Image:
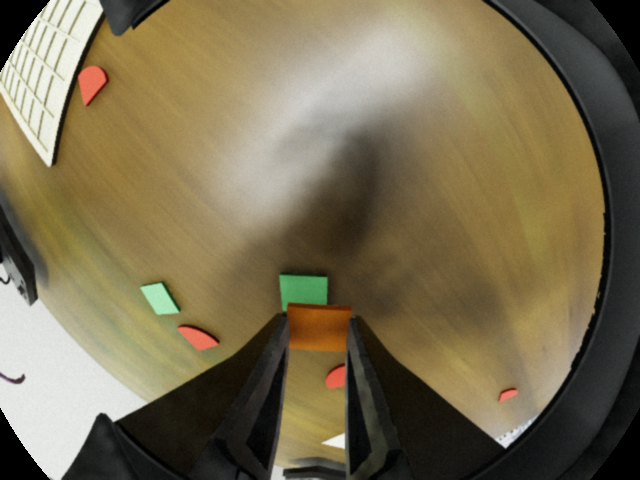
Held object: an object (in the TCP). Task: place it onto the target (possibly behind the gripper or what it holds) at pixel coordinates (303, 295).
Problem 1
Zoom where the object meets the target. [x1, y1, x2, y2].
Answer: [240, 190, 420, 370]
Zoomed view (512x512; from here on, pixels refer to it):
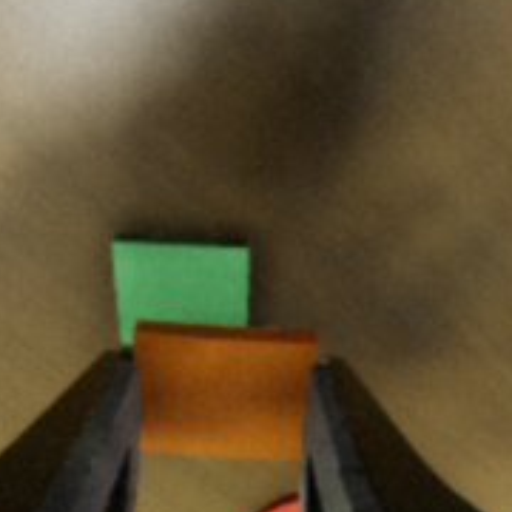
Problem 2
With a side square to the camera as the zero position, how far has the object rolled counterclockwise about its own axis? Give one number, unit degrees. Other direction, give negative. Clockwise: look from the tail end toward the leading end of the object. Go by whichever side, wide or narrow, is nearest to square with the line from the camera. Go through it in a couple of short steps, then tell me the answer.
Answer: Across its leading end, its midline runs from (139, 381) to (308, 392)
Square to the camera, that would run from (139, 379) to (308, 393)
So it's rolled about 2° counterclockwise
=> 2
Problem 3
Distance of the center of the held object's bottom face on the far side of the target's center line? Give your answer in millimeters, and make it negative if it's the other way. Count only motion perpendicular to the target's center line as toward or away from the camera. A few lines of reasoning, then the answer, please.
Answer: Leading end at (223, 387), target at (181, 299)
Gap along the axis ≈ 30.4 mm
Pushed straight on, it lands at (235, 268)
Its miss has a component of 39.1 px to the near side
Scale that way ≈ 4.34 px/mm
Offset = 39.1 / 4.34 = 9.0 mm
=> -9.0
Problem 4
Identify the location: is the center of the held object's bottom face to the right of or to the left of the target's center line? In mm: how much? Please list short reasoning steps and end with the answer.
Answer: Leading end at (223, 387), target at (181, 299)
Gap along the axis ≈ 30.4 mm
Pushed straight on, it lands at (235, 268)
Its miss has a component of 49.4 px right
Scale that way ≈ 5.47 px/mm
Offset = 49.4 / 5.47 = 9.0 mm
=> right, 9.0 mm
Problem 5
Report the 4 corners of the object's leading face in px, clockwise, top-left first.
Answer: (135, 317), (318, 329), (300, 444), (143, 434)
